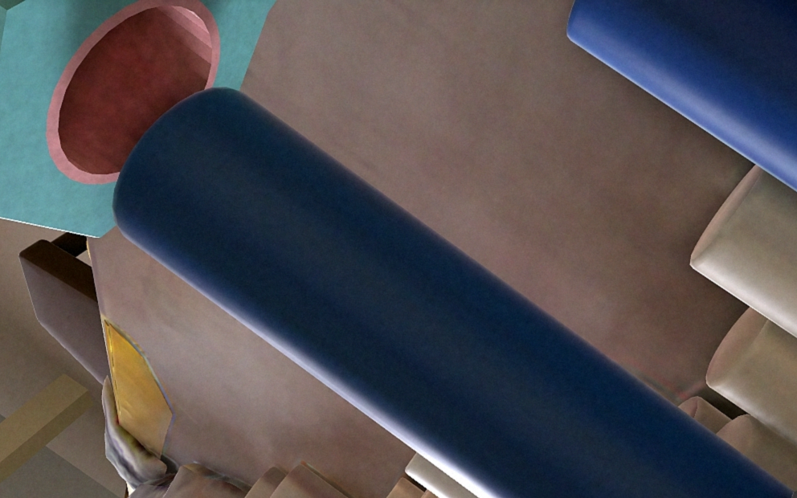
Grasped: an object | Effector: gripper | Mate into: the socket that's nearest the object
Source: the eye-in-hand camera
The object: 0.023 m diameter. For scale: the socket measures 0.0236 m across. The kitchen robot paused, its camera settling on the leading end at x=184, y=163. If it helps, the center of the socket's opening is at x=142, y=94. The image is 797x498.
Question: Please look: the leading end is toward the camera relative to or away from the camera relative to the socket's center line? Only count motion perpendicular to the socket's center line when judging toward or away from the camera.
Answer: away
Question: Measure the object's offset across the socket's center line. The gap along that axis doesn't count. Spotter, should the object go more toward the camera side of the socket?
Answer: Yes
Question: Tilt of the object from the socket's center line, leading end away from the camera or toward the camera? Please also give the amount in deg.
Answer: 2° away
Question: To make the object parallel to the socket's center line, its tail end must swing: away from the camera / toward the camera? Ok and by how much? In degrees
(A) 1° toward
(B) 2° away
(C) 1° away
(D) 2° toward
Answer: B
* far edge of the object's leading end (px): x=220, y=188
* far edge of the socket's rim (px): x=182, y=126
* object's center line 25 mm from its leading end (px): x=344, y=280
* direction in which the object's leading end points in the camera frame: [-0.81, -0.59, 0.03]
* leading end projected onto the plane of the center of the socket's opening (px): x=129, y=123
